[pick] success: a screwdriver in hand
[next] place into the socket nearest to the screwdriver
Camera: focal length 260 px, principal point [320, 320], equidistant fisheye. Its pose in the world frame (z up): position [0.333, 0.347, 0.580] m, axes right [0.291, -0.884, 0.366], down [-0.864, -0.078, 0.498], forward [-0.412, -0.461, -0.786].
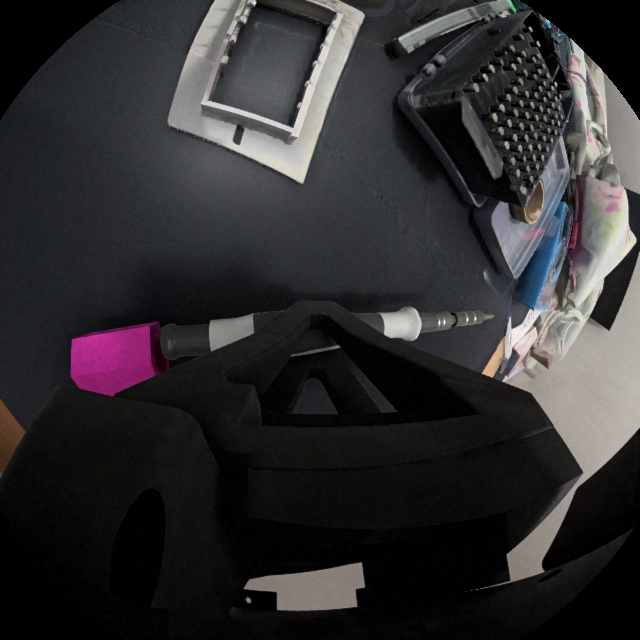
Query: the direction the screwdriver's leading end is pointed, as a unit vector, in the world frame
[-0.23, 0.97, -0.11]

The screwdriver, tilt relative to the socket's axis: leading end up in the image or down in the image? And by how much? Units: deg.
5° up

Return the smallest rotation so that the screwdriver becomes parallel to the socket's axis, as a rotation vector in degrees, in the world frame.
[6, 2, 1]

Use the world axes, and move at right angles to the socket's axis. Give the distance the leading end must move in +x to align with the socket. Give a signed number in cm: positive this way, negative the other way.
-0.8

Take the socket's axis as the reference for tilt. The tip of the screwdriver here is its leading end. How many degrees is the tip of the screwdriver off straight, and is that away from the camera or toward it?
5°, away from the camera

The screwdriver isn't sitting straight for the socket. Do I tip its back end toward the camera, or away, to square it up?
Away

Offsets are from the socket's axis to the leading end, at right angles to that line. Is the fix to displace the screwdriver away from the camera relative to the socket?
Yes
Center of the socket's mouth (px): [160, 355]
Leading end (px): [165, 342]
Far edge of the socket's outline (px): [165, 353]
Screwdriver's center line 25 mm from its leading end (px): [229, 337]
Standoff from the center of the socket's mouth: 0.5 cm
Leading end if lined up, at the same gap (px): [171, 353]
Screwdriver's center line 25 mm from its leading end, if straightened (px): [229, 332]
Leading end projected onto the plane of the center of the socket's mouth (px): [153, 343]
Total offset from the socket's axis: 0.9 cm
